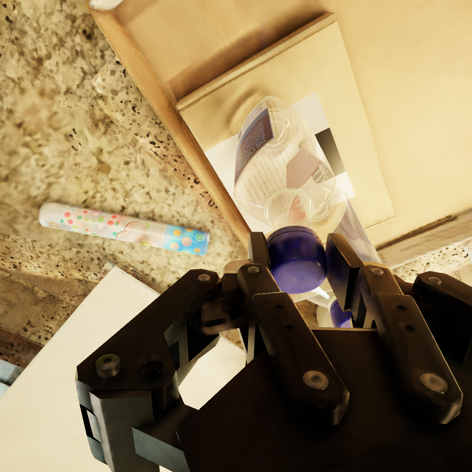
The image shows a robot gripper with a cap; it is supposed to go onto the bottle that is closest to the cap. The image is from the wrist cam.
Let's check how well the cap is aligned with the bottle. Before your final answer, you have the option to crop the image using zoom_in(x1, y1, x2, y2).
zoom_in(220, 160, 350, 290)
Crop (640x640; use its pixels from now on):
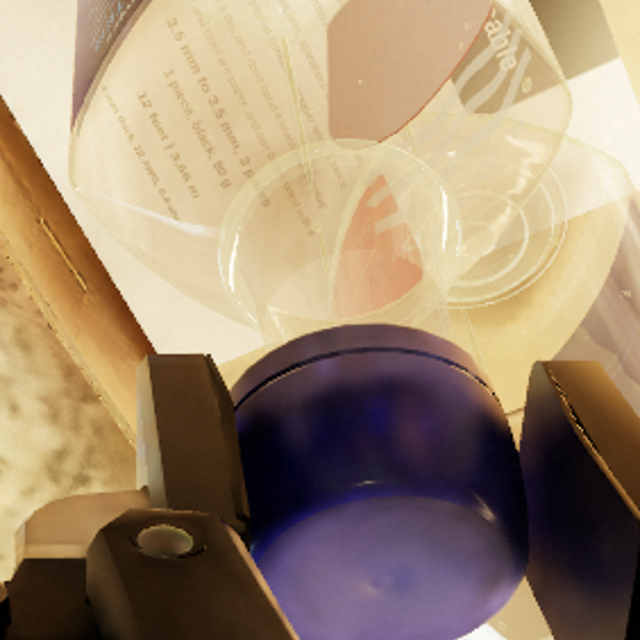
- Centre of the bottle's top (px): x=354, y=330
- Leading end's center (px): x=355, y=420
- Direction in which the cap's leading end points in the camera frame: [0.00, -0.70, 0.71]
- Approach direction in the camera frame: [0.02, -0.58, 0.81]
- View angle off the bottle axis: 35 degrees
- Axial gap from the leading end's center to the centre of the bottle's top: 27 mm
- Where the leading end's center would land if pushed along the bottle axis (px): x=329, y=284
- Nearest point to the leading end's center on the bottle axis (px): x=383, y=469
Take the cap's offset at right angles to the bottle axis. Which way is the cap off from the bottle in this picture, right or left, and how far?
Left, 2 mm
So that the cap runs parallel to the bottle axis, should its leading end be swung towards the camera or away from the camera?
Away
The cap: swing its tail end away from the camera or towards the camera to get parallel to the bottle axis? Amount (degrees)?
9 degrees towards
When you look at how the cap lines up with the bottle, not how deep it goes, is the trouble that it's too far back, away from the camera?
No
